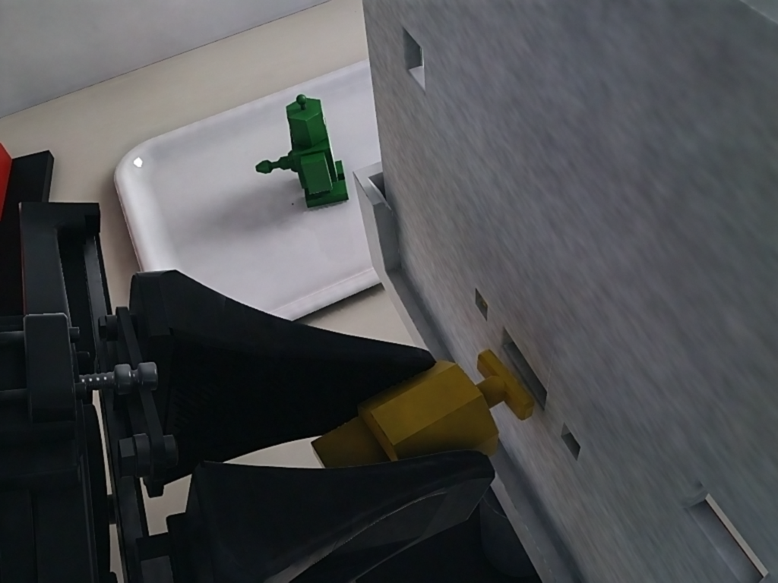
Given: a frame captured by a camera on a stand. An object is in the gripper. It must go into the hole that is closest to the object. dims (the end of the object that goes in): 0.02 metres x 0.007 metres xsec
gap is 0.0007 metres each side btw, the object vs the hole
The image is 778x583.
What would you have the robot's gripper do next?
Tilt the object's tail end 7° up in the image and 6° farther from the camera, pivoting on its leading end. Shift the object 2.0 mm up in the image and 3.3 mm closer to the camera. Then push it straight in.
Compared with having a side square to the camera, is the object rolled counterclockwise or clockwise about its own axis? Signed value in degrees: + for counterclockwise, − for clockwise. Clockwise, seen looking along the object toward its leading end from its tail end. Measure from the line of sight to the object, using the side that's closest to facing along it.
25
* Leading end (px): (511, 380)
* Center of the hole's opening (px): (522, 367)
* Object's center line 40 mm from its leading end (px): (378, 456)
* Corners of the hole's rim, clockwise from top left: (502, 326), (545, 391), (542, 409), (501, 346)
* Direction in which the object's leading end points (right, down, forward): [0.86, -0.43, 0.30]
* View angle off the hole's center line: 72°
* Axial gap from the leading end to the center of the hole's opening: 2.9 mm
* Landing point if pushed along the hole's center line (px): (521, 376)
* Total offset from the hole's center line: 3.9 mm
